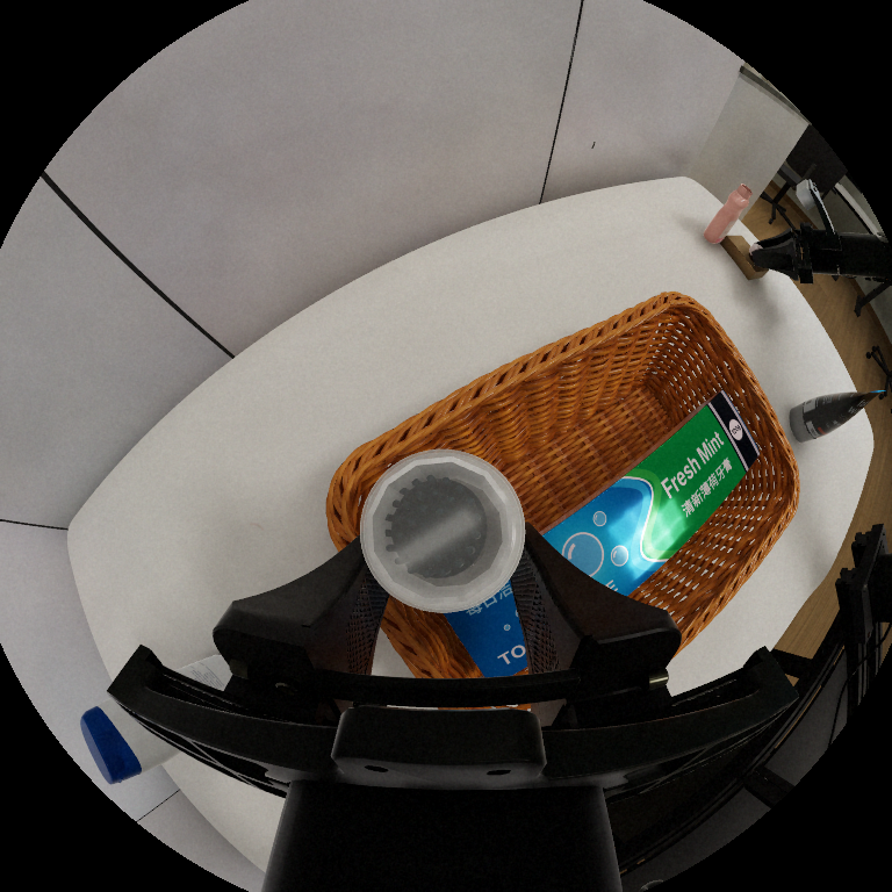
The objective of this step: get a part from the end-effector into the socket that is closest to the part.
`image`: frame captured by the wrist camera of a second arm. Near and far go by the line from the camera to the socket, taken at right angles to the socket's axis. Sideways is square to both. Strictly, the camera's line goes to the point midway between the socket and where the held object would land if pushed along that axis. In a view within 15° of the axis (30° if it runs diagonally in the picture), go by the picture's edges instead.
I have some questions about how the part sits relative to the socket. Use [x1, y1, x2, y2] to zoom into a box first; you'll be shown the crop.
[670, 200, 790, 320]
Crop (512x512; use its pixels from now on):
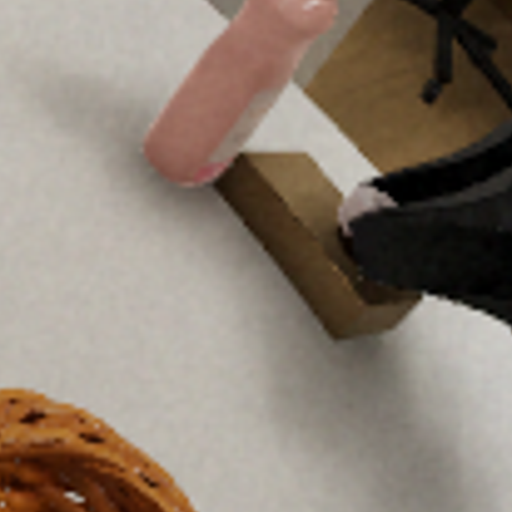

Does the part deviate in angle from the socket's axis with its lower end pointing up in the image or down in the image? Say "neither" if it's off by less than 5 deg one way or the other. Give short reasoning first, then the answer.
Lower end at (363, 236)
10 mm back along its center line: (378, 219)
If it were straight, that would be at (378, 219)
The difference has a component of 0.5 px up in the image
At about 3.02 px/mm, that's 0.5 / 3.02 = 0.2 mm
Its back end leans asin(0.2 / 10) = 1° that way, so its lower end points down in the image
Answer: neither
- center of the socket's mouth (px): (363, 255)
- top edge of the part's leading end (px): (337, 209)
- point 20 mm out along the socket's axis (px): (394, 222)
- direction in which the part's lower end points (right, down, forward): [0.04, 0.24, 0.97]
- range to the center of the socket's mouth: 59.5 cm
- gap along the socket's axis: 9.7 mm
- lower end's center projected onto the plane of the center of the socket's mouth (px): (348, 253)
